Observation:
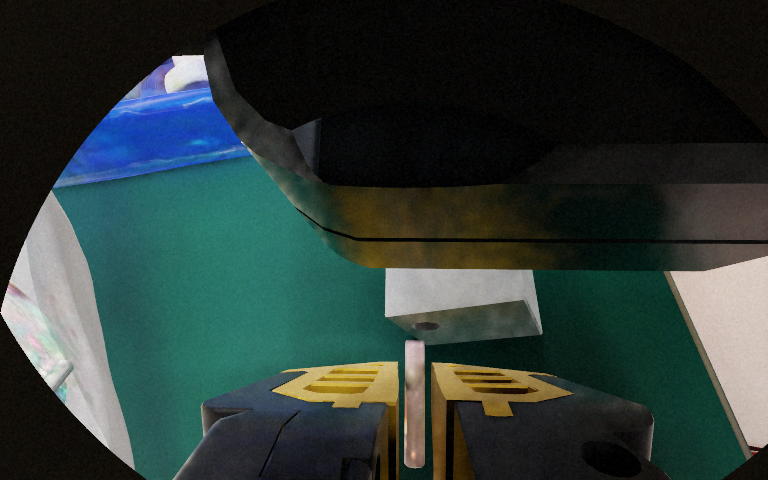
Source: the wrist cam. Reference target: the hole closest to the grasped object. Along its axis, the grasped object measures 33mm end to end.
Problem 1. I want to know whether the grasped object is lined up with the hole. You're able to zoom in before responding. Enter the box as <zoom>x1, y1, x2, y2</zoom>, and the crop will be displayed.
<zoom>330, 280, 500, 450</zoom>
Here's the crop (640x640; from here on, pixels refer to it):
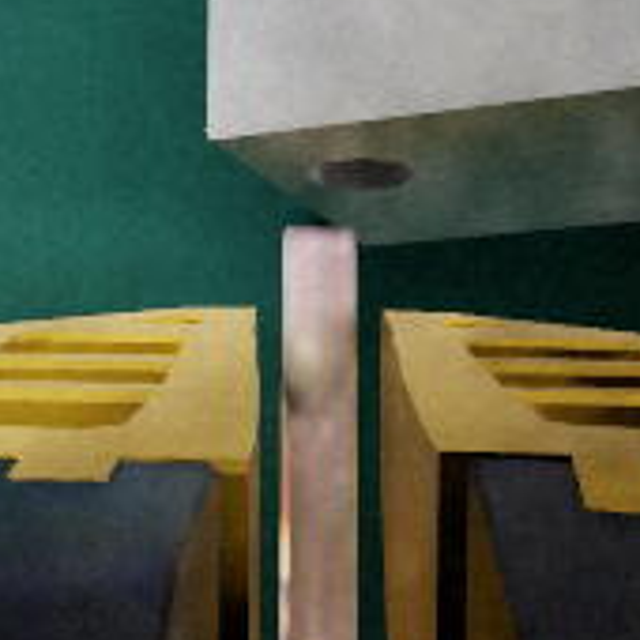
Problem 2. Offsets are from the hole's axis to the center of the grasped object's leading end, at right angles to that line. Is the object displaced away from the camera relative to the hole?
No
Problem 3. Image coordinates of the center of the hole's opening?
x=360, y=175
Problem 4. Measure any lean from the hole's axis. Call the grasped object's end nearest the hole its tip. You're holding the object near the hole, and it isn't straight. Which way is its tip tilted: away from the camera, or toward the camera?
toward
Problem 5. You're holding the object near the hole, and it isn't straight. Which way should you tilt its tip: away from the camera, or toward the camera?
away
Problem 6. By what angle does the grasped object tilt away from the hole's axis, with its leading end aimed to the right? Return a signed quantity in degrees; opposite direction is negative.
1
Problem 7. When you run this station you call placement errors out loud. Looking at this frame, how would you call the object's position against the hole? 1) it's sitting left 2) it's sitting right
1
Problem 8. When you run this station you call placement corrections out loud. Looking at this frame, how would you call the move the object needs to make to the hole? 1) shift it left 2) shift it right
2
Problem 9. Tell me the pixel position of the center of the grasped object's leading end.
x=319, y=227
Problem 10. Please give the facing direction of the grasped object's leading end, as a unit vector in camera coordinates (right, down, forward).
[0.02, -0.97, 0.23]
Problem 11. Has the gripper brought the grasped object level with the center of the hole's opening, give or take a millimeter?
No
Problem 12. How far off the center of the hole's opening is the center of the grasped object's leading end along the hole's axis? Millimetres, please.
4.9 mm
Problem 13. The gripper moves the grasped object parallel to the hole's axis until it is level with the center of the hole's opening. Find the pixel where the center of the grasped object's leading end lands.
x=318, y=165
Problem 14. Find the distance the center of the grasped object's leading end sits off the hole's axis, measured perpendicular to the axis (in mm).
4.2 mm
